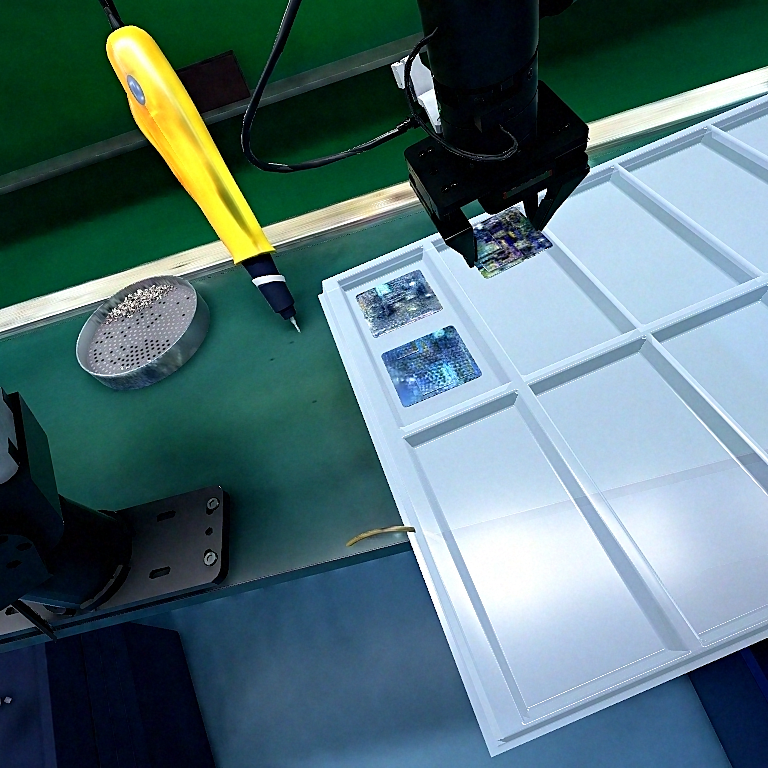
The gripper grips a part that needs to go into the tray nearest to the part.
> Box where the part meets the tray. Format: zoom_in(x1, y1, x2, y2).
zoom_in(340, 60, 760, 480)
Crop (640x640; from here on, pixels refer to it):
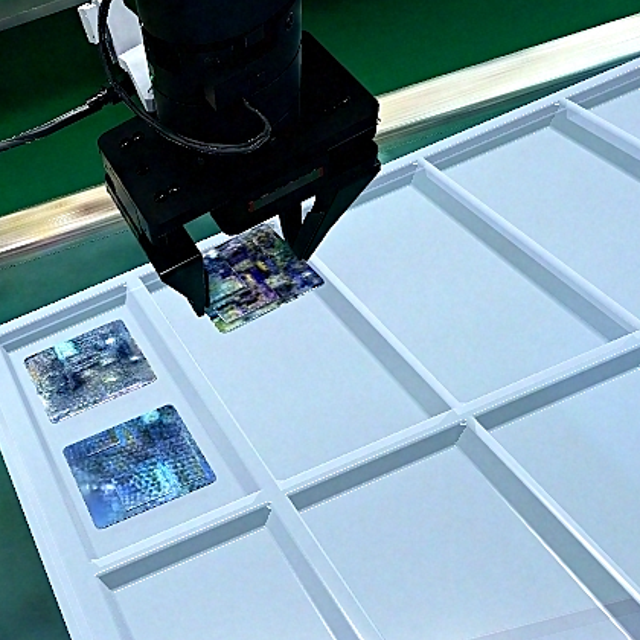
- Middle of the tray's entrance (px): (275, 333)
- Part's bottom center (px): (245, 276)
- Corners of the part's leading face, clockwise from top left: (172, 269), (265, 223), (327, 283), (222, 335)
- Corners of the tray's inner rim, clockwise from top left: (137, 276), (273, 219), (455, 407), (277, 483)
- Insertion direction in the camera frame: [0.22, 0.54, 0.81]
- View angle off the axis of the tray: 45°
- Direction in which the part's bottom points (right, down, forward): [0.33, 0.55, 0.77]
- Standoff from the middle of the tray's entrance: 21 mm
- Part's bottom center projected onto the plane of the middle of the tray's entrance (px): (245, 305)
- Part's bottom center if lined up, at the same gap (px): (276, 304)

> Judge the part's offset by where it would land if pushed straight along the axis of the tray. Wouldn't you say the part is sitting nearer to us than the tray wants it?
No

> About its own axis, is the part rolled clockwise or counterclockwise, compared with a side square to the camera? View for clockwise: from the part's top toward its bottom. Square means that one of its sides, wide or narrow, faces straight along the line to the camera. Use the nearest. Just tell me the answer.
Counterclockwise

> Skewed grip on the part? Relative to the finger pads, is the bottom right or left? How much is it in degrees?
Hard to tell from this view: probably between 18° left and 54° right. I'd look again from closer, or from another side.

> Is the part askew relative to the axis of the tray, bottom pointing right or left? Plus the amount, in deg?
Right, 7°

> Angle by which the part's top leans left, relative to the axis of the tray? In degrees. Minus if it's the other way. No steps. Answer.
7

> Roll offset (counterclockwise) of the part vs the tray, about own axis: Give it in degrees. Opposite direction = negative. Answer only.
-1

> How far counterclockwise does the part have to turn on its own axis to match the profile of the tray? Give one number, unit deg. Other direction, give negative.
1
